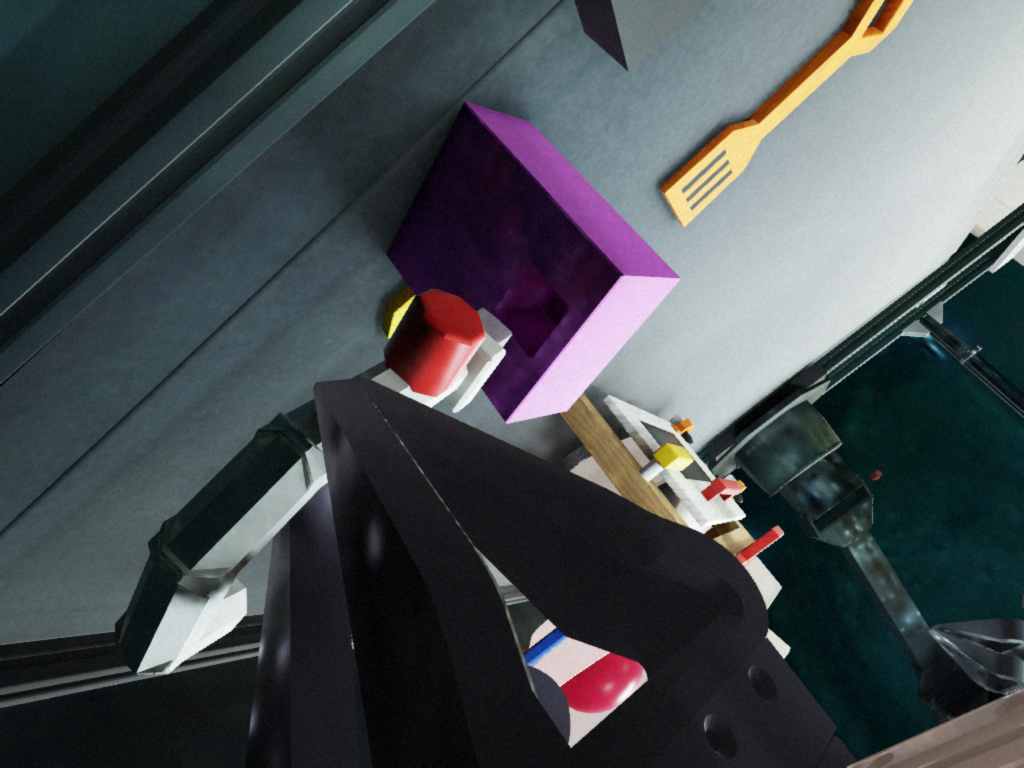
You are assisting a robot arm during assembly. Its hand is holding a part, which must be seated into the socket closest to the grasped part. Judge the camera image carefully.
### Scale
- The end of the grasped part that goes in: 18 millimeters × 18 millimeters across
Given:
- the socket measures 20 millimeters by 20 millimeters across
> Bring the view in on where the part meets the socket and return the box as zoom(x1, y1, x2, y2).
zoom(170, 190, 600, 620)
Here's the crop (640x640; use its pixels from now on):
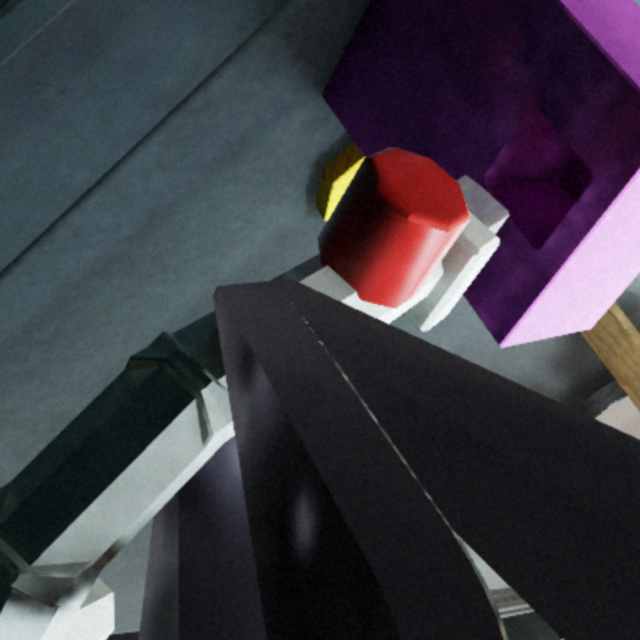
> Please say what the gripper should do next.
Swing the part's tail end 14.4 degrees up in the image and 15.7 degrees away from the camera, pivoting on its leading end. Move the part 5 mm up in the image and 5 mm away from the camera. Then push it straight in.
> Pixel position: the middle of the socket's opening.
(535, 178)
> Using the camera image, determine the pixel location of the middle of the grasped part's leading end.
(483, 208)
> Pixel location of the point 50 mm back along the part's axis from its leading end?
(308, 318)
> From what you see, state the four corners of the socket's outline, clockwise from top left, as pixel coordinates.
(533, 102), (595, 176), (537, 253), (481, 180)
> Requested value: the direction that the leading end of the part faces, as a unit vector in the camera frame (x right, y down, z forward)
[0.42, -0.35, 0.84]
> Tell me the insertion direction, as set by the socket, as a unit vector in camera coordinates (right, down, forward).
[0.67, -0.10, 0.74]
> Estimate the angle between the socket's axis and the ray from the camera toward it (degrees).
40.2 degrees
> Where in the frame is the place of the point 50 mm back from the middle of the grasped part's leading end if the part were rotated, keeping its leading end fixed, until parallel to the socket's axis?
(221, 221)
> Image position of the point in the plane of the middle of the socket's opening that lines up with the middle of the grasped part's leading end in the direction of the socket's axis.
(557, 204)
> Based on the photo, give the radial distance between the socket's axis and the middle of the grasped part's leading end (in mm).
7 mm
